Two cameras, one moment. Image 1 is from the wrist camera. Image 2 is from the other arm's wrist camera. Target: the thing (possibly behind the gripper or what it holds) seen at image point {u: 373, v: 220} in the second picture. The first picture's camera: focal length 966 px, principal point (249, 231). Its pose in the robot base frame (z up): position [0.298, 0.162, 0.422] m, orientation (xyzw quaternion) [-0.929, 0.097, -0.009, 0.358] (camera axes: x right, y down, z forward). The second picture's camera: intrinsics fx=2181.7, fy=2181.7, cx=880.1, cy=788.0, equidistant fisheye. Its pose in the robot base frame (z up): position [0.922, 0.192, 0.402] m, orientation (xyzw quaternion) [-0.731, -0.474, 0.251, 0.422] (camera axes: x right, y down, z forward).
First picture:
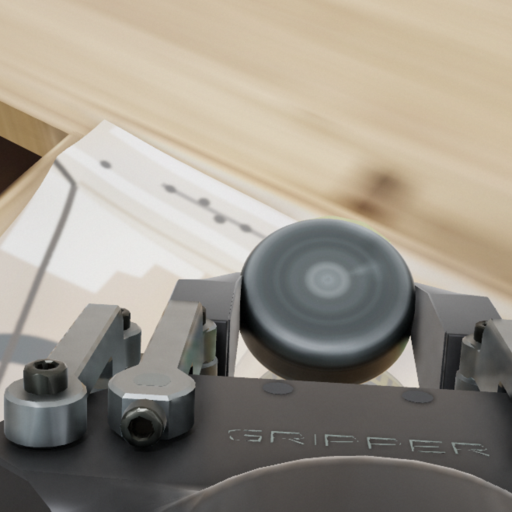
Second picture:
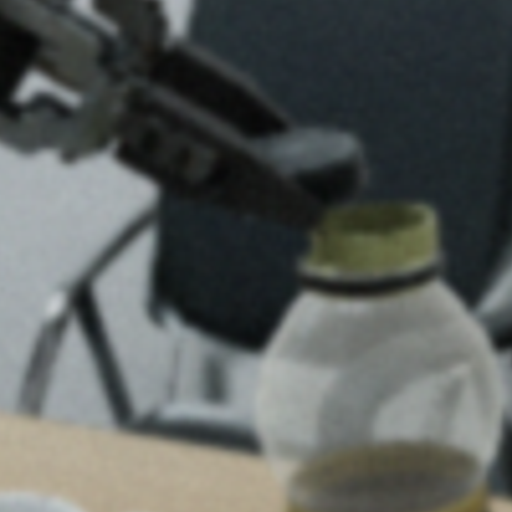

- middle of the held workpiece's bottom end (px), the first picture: (324, 313)
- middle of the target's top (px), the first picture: (330, 266)
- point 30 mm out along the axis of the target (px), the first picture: (332, 183)
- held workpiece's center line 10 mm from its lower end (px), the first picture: (326, 288)
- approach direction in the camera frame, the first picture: [0.05, 0.67, 0.74]
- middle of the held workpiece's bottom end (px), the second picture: (294, 193)
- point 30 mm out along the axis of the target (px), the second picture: (368, 117)
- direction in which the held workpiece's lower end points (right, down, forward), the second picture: [0.01, 0.82, 0.57]
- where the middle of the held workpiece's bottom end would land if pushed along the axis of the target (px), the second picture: (296, 223)
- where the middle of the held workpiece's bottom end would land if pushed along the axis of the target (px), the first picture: (323, 335)
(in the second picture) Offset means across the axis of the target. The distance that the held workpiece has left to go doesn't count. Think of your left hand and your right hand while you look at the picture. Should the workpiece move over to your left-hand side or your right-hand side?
It should move over to the right-hand side.
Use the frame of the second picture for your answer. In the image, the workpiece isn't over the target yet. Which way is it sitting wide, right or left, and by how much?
Left, 21.7 mm
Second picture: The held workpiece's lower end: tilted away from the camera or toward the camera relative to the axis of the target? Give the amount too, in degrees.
away, 3°
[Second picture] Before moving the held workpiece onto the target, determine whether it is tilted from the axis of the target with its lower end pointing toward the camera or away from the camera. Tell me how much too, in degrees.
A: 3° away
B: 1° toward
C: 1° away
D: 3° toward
A
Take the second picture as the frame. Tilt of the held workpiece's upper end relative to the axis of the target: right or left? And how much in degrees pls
left, 3°
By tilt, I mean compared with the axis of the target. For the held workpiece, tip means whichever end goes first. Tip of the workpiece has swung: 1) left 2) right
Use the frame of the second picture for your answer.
2
